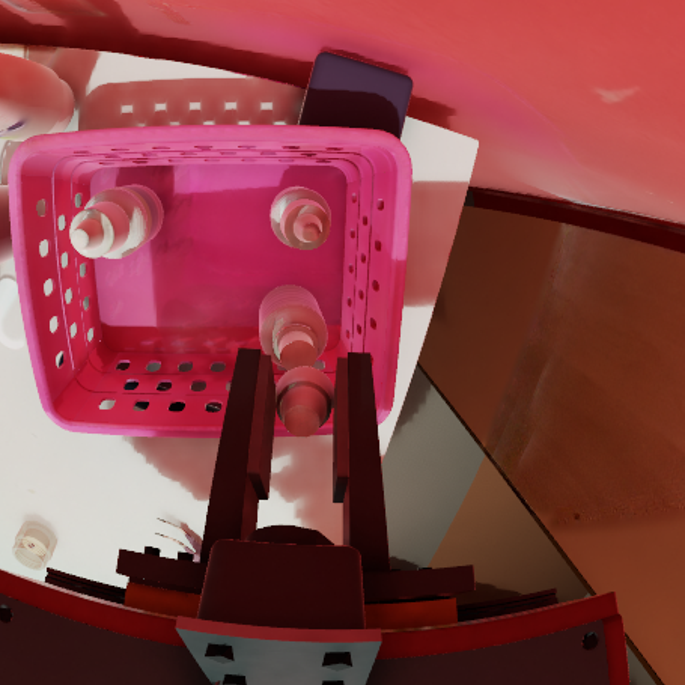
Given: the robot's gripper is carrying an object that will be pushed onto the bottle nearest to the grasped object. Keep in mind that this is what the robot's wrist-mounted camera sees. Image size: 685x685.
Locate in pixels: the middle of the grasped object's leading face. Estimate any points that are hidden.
(305, 394)
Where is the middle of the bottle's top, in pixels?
(298, 357)
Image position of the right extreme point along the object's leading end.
(334, 389)
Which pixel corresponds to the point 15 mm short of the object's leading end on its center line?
(303, 410)
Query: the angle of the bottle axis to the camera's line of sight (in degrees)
25.5
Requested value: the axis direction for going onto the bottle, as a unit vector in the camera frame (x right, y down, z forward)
[-0.16, -0.25, 0.95]
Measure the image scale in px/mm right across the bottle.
2.5
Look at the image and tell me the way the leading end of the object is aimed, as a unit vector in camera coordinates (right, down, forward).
[-0.03, -0.07, 1.00]
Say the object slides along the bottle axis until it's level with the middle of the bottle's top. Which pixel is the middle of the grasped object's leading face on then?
(297, 356)
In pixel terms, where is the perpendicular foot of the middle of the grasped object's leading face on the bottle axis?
(306, 394)
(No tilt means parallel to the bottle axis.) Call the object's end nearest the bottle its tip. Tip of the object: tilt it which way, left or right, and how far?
5.7° to the left
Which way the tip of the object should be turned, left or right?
It should be turned to the left.
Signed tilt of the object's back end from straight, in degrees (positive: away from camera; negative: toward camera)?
-12.0°
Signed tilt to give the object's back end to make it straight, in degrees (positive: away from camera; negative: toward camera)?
+12.0°
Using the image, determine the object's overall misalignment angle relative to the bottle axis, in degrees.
13.3
